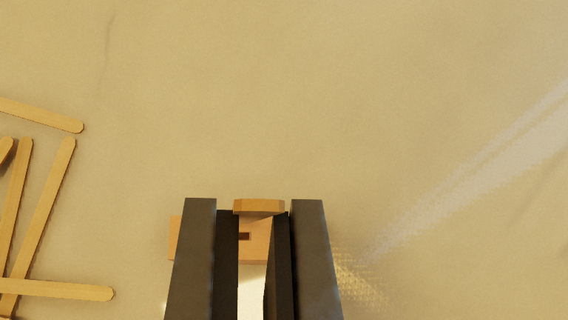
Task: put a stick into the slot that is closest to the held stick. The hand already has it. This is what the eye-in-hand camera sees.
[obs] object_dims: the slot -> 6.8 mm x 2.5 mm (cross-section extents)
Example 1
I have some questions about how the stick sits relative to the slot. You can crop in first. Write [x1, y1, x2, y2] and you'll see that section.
[180, 180, 280, 280]
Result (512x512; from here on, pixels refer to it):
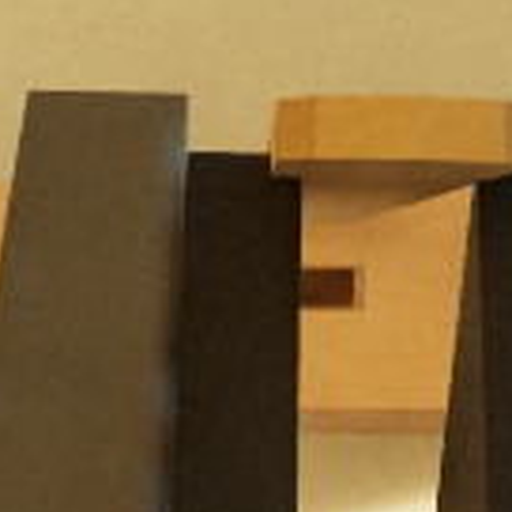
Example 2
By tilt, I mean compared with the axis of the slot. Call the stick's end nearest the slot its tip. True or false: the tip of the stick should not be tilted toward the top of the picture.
True
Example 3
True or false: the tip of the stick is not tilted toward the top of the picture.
False
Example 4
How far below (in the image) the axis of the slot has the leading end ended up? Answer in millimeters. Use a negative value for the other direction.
-4
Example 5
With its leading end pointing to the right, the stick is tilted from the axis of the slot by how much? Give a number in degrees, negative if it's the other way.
-8
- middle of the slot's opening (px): (301, 287)
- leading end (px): (300, 214)
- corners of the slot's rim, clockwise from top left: (250, 267), (354, 268), (353, 306), (249, 306)
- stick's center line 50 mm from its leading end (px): (317, 201)
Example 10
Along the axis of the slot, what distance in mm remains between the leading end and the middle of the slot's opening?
Can't tell exactly from nearly end-on: roughly 0 to 8 mm. A side view would help.
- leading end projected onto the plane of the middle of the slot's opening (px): (304, 218)
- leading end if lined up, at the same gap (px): (297, 283)
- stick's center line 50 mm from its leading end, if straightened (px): (180, 89)
